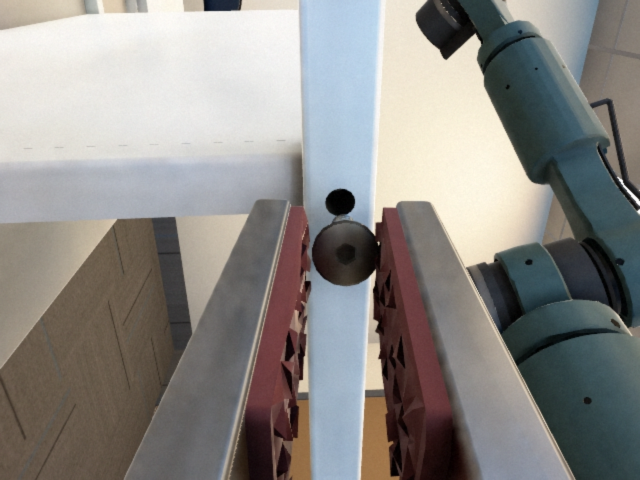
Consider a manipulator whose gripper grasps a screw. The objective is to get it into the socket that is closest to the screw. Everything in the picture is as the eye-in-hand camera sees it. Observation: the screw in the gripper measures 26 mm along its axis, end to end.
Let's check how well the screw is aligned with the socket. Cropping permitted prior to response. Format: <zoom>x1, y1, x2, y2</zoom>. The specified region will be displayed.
<zoom>240, 140, 440, 340</zoom>
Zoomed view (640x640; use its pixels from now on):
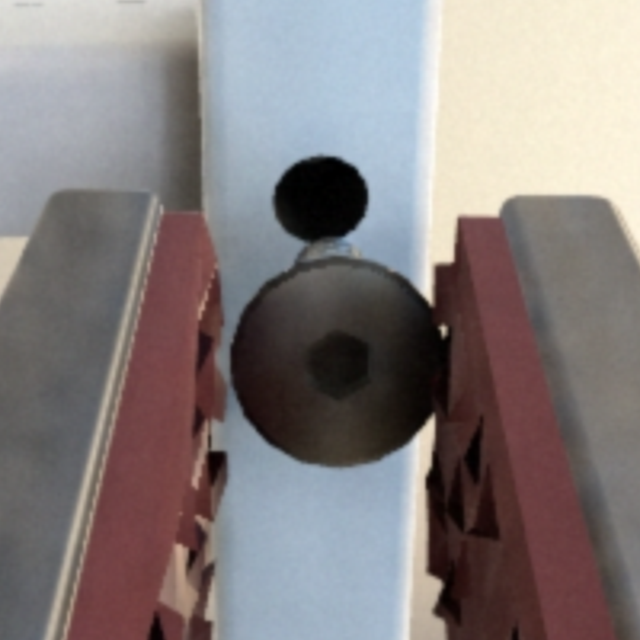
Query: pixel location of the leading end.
(329, 272)
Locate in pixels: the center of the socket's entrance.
(320, 200)
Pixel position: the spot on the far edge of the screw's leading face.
(337, 308)
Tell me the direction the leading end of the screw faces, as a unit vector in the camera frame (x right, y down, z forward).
[0.03, -0.20, 0.98]
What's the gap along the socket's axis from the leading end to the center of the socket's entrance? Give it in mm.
5.4 mm
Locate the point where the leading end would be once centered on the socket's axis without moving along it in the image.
(328, 236)
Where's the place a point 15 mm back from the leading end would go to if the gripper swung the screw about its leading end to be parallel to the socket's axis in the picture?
(355, 397)
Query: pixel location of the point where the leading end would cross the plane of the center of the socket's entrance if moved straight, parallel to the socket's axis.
(322, 235)
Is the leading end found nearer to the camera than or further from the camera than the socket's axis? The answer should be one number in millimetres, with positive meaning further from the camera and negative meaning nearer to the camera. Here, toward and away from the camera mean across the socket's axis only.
+2.6
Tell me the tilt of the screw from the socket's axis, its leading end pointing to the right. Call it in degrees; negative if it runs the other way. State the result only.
+1
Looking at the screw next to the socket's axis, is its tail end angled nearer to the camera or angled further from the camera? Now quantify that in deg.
18° nearer
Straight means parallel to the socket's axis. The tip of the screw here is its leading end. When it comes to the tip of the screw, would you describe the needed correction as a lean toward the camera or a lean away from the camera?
Toward
